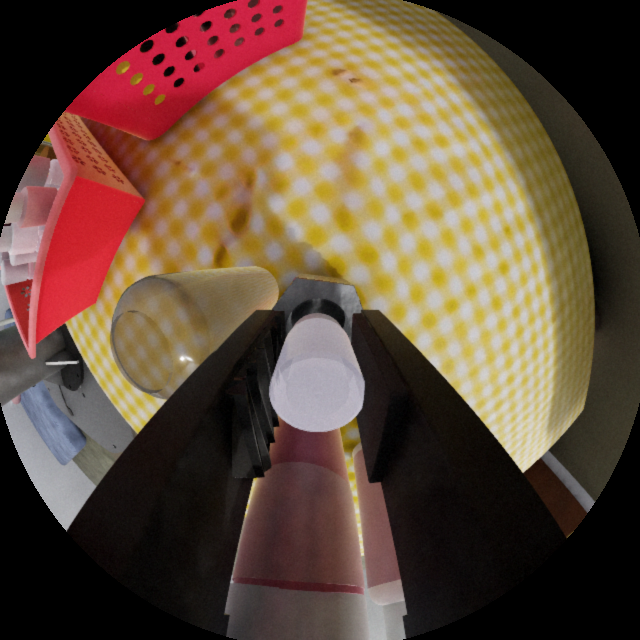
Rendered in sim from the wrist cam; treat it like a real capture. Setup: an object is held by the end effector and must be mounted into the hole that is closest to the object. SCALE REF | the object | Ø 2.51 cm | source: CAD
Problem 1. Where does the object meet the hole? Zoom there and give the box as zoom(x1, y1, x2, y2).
zoom(220, 240, 380, 400)
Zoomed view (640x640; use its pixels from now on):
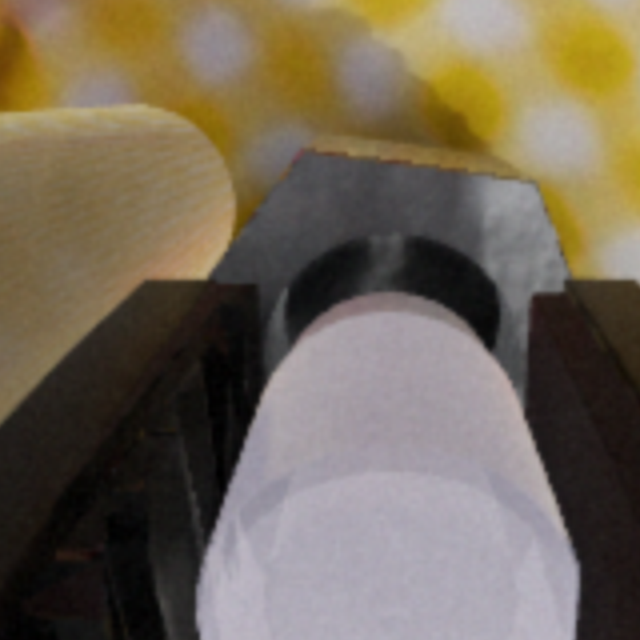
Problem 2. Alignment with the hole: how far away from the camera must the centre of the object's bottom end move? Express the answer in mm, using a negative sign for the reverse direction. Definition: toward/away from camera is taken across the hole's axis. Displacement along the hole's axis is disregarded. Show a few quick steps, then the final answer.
Leading end at (389, 398), hole at (392, 361)
Gap along the axis ≈ 3.0 mm
Pushed straight in, it lands at (389, 389)
Its miss has a component of 28.4 px further from the camera
Scale that way ≈ 8.71 px/mm
Offset = 28.4 / 8.71 = 3.3 mm
So: -3.3
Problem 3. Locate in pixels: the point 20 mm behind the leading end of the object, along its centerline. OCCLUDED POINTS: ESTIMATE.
(389, 473)
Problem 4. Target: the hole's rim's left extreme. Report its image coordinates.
(264, 360)
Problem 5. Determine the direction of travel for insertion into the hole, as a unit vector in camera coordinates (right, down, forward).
[-0.01, -0.25, 0.97]
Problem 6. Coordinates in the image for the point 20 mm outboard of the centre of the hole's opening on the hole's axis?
(392, 427)
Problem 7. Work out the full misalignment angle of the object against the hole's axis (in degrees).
1
